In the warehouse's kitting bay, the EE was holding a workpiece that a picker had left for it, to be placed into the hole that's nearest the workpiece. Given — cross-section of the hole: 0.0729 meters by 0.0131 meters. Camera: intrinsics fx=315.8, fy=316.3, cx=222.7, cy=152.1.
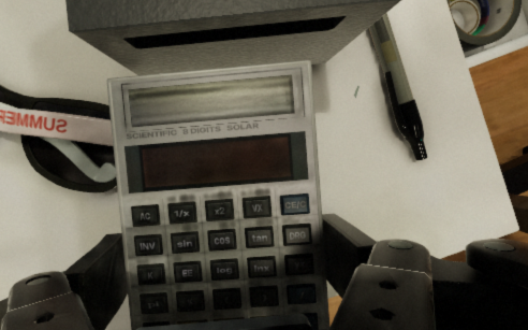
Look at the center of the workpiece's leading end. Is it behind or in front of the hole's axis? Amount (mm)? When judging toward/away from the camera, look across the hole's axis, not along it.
behind, 3.0 mm
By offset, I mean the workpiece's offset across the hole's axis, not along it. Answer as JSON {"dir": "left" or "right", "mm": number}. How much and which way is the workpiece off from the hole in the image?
{"dir": "left", "mm": 9.7}
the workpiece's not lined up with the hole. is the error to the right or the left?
to the left
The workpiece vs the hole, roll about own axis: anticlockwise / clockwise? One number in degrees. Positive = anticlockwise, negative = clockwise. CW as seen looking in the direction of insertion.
0
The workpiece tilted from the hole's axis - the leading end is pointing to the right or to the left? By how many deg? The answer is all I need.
0°
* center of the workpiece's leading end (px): (208, 71)
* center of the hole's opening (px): (233, 33)
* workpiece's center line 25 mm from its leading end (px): (214, 142)
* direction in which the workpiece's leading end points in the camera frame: [-0.08, -1.00, -0.04]
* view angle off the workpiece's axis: 78°
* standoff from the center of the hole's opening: 11.5 mm
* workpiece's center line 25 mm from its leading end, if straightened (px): (214, 142)
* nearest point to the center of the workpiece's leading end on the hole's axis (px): (235, 67)
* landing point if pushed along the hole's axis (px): (205, 39)
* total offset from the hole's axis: 10.1 mm
